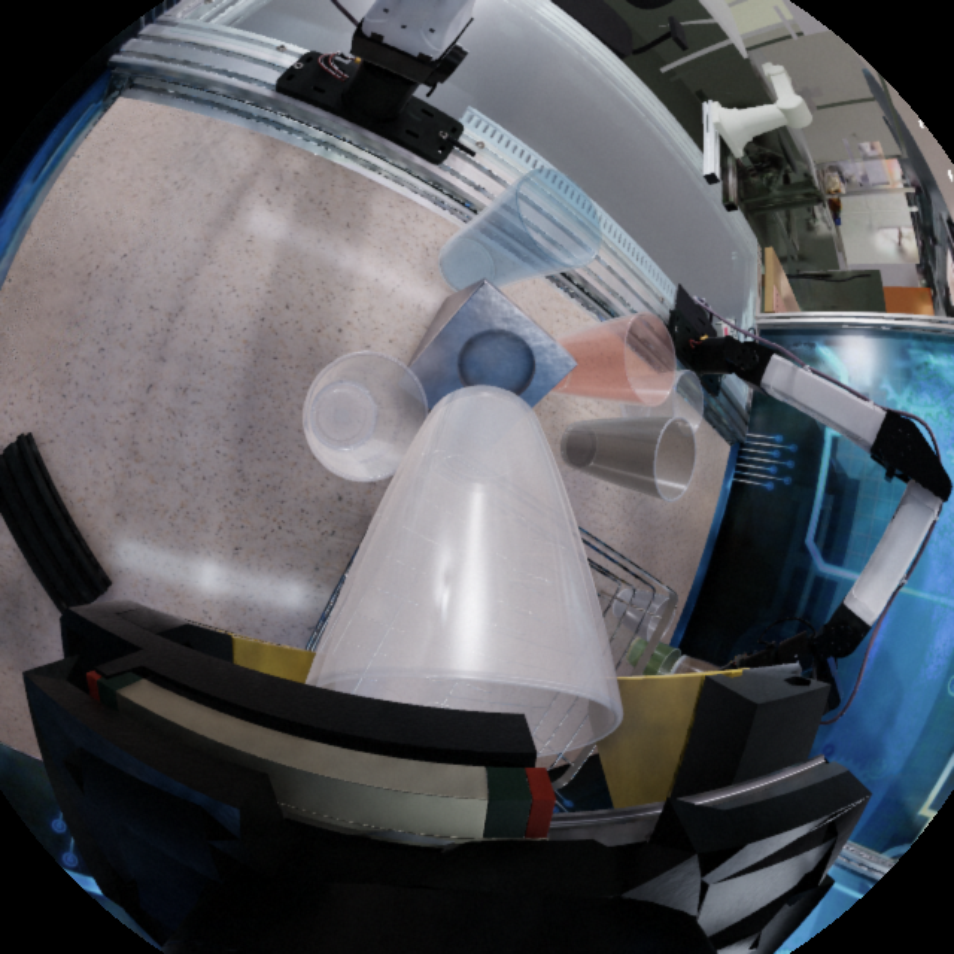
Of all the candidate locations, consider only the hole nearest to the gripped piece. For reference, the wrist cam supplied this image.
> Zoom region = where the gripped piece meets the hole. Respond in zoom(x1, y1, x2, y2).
zoom(230, 310, 780, 860)
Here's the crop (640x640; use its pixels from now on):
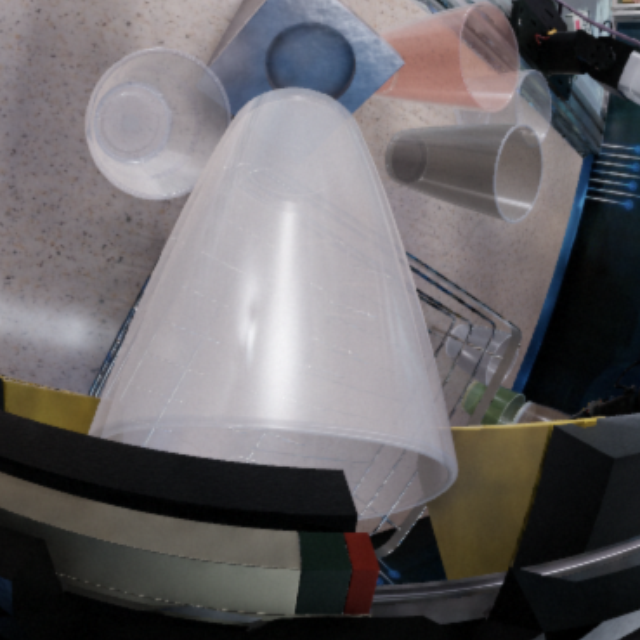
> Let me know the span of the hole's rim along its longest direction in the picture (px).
92
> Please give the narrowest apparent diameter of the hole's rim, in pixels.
85
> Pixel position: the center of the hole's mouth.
(310, 66)
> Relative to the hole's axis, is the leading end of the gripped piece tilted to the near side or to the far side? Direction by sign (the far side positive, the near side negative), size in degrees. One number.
-4
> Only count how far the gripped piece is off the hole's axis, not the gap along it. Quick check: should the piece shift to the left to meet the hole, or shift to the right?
It should shift to the right.
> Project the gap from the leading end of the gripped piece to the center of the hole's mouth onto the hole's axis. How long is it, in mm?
Can't tell exactly at this size: probably 121 to 154 mm. A closer look would help.
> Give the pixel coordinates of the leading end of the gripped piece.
(294, 147)
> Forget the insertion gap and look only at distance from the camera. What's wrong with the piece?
Too close to the camera.
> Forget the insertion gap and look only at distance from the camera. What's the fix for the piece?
Move it away from the camera.
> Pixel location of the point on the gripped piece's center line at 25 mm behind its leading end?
(292, 182)
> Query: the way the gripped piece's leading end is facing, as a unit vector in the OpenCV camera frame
[0.05, -0.62, 0.78]
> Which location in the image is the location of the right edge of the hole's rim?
(355, 67)
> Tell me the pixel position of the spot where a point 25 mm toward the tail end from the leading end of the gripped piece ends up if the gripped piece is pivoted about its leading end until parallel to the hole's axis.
(292, 178)
